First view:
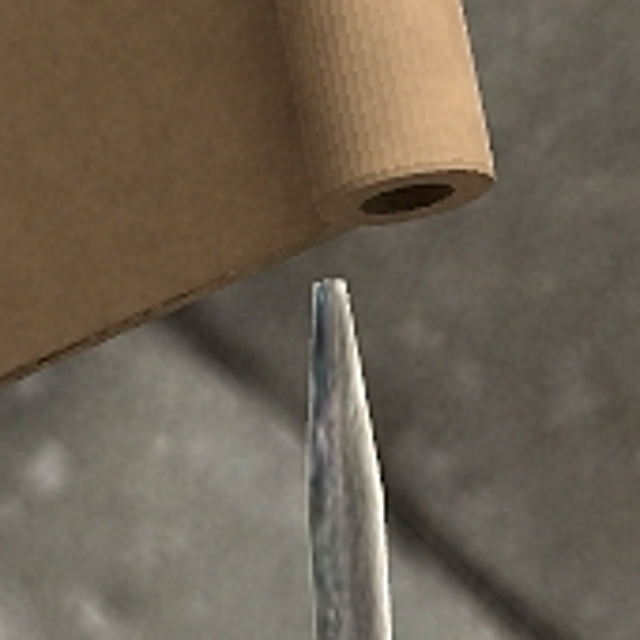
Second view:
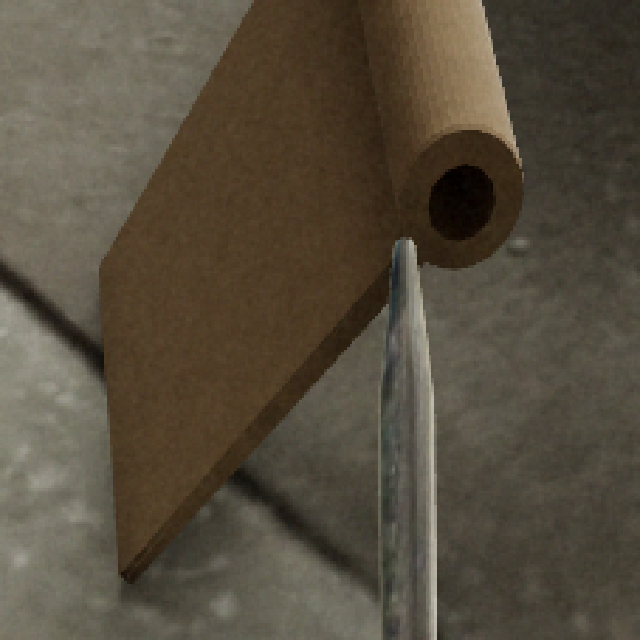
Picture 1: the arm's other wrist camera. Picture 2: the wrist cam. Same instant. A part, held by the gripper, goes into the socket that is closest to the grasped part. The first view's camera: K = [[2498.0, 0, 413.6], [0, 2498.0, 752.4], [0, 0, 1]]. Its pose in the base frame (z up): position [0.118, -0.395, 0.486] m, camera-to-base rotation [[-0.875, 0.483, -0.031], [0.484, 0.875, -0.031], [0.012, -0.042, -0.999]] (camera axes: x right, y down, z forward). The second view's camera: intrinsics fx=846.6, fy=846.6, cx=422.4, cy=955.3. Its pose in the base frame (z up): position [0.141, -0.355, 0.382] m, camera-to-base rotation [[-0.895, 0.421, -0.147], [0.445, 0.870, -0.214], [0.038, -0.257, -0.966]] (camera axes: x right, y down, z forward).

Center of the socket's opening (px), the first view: (406,199)
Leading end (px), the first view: (329,281)
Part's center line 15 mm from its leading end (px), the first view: (345,509)
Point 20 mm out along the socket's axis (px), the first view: (464,496)
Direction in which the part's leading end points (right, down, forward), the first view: [-0.06, -0.97, -0.22]
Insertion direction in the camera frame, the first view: [-0.19, -0.98, 0.04]
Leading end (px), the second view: (404,247)
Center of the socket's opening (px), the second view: (461,204)
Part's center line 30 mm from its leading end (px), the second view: (408,573)
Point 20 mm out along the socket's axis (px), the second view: (497,372)
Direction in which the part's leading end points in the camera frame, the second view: [-0.01, -1.00, -0.01]
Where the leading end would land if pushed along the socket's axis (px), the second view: (398,212)
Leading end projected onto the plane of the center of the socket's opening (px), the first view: (317,217)
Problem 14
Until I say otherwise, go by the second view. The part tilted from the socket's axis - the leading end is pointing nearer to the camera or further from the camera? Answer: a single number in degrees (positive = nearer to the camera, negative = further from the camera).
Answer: 13
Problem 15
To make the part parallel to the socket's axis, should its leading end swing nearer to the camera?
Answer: No
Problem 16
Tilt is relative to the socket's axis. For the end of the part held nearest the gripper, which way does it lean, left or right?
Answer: left
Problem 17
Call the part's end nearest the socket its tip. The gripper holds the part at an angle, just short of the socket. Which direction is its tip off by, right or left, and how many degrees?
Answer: Right, 11 degrees
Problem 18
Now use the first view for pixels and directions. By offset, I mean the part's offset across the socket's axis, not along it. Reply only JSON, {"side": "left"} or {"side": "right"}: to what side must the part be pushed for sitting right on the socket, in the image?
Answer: {"side": "right"}
